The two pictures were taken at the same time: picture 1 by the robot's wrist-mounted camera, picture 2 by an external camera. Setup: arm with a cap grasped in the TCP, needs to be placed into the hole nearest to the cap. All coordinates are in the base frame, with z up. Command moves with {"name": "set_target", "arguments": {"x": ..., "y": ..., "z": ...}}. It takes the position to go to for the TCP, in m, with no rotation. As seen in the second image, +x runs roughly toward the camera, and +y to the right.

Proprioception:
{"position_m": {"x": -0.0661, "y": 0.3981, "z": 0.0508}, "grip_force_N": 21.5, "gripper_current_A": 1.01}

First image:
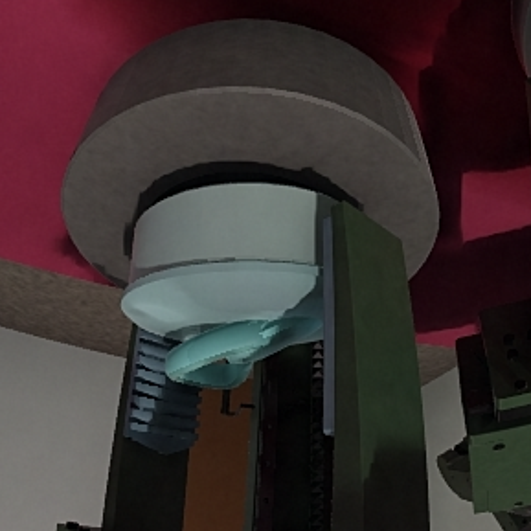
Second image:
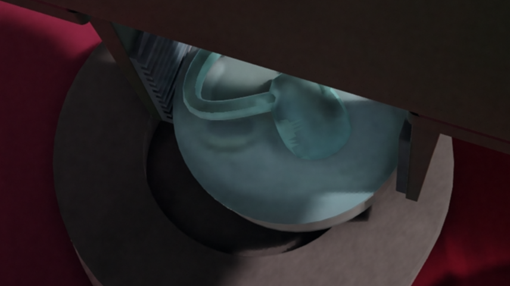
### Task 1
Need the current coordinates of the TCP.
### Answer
{"x": -0.0661, "y": 0.3981, "z": 0.0508}
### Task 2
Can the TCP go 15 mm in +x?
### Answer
{"name": "set_target", "arguments": {"x": -0.0511, "y": 0.3981, "z": 0.0508}}
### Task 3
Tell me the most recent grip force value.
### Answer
21.5 N
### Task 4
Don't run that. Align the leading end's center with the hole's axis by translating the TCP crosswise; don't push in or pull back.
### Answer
{"name": "set_target", "arguments": {"x": -0.0622, "y": 0.3845, "z": 0.0508}}
